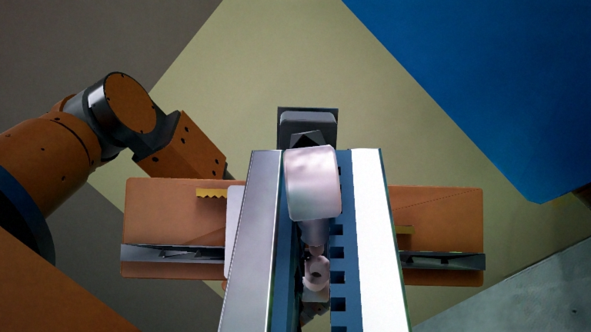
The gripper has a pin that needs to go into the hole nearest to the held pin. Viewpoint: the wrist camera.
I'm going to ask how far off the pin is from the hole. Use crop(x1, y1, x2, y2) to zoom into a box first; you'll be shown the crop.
crop(270, 210, 370, 310)
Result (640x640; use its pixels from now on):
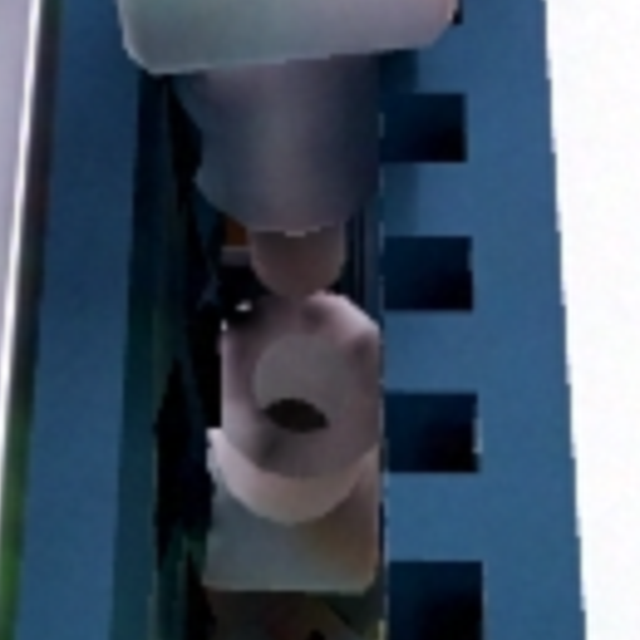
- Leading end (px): (298, 253)
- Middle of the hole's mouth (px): (301, 383)
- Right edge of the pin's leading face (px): (346, 252)
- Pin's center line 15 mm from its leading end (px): (288, 124)
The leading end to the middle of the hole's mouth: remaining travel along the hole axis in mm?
Unclear from nearly end-on: about 0 to 6 mm. A look from the side would settle it.
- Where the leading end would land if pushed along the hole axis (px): (291, 265)
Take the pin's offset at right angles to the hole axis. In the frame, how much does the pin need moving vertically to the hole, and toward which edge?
4.0 mm, toward the bottom edge
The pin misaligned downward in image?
No
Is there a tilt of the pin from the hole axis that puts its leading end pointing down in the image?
Yes
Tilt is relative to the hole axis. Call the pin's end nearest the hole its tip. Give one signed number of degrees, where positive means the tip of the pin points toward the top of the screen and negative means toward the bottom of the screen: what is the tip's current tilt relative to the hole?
-6.5
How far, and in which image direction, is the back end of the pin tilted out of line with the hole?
5.1° to the left
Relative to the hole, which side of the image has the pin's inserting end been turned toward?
Right
